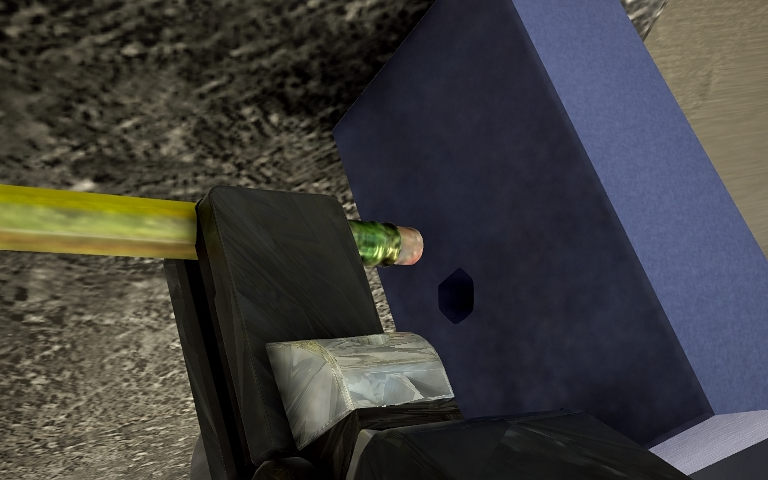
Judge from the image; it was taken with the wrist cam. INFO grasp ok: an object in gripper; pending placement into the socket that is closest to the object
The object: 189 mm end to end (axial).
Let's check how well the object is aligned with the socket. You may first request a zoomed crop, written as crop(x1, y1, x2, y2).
crop(300, 110, 580, 390)
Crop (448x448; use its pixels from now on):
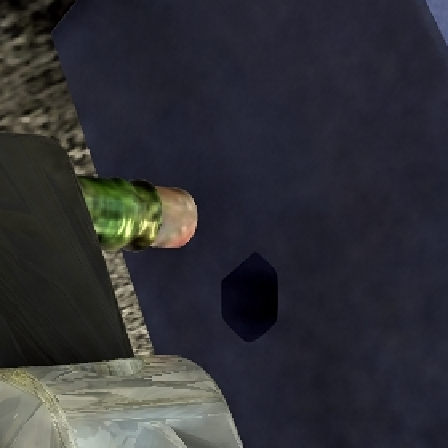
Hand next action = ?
Move the object 0.80 cm down in the image and 0.82 cm farther from the camera. Then slide it straight in.
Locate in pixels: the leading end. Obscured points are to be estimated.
[181, 218]
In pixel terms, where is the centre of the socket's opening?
[248, 295]
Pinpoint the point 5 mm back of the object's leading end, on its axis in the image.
[143, 215]
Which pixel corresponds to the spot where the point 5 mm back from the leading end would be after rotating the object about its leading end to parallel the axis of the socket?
[143, 215]
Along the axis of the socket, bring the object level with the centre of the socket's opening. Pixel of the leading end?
[301, 227]
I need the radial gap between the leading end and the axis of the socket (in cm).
1.15 cm
